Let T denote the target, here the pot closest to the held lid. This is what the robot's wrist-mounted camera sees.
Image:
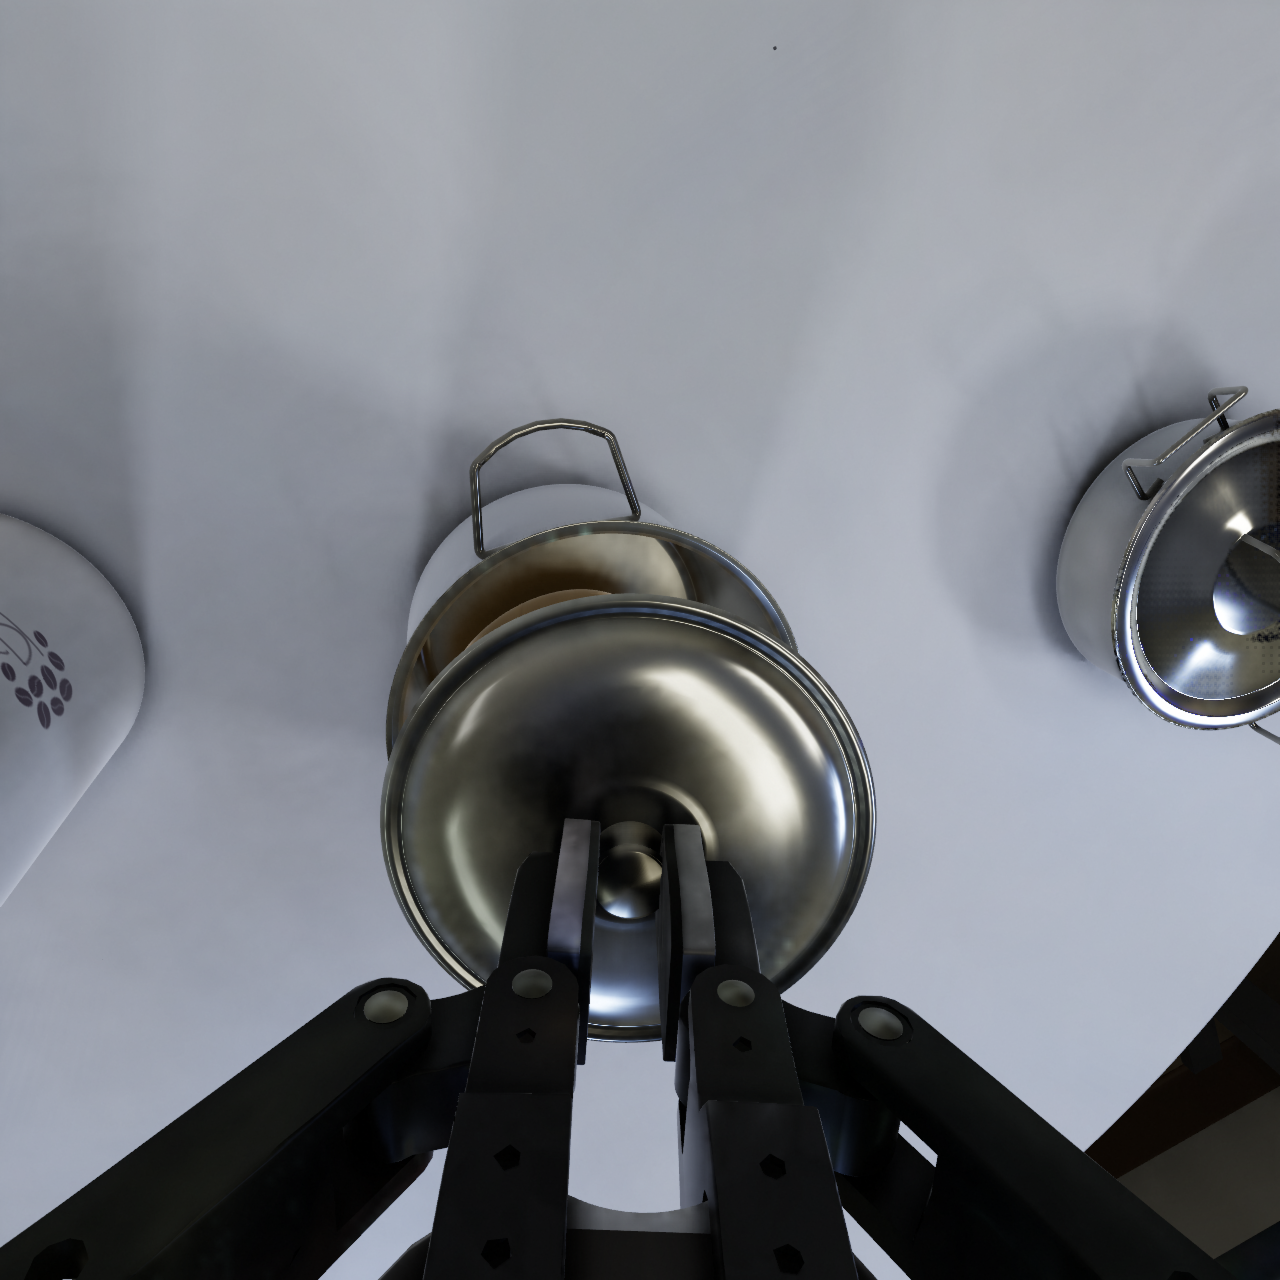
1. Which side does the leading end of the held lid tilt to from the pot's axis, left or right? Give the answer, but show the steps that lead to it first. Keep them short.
Leading end at (629, 834)
10 mm back along its center line: (630, 860)
If it were straight, that would be at (640, 863)
The difference has a component of 9.0 px left
At about 5.42 px/mm, that's 9.0 / 5.42 = 1.7 mm
Its rear end leans asin(1.7 / 10) = 10° that way, so its leading end points right
Answer: Right
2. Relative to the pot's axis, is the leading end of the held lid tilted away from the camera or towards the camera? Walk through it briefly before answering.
Leading end at (629, 834)
10 mm back along its center line: (630, 860)
If it were straight, that would be at (640, 863)
The difference has a component of 5.9 px towards the camera
At about 4.47 px/mm, that's 5.9 / 4.47 = 1.3 mm
Its rear end leans asin(1.3 / 10) = 7° that way, so its leading end points away from the camera
Answer: Away
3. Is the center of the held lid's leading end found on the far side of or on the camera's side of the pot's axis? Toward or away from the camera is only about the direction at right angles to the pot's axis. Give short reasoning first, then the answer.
Leading end at (629, 834), pot at (606, 729)
Gap along the axis ≈ 28.8 mm
Pushed straight on, it lands at (602, 766)
Its miss has a component of 31.9 px away from the camera
Scale that way ≈ 3.92 px/mm
Offset = 31.9 / 3.92 = 8.1 mm
Answer: Far side
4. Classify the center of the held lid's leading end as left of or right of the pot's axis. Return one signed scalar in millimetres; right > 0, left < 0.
-3.8
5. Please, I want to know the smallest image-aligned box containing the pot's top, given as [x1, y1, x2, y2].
[384, 520, 804, 909]
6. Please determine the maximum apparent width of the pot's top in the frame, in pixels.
428
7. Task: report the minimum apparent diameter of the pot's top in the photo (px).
380
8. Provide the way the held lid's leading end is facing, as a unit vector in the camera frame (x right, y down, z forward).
[-0.02, -0.27, 0.96]
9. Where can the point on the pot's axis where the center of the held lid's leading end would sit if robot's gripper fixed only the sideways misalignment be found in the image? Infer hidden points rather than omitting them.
(634, 793)
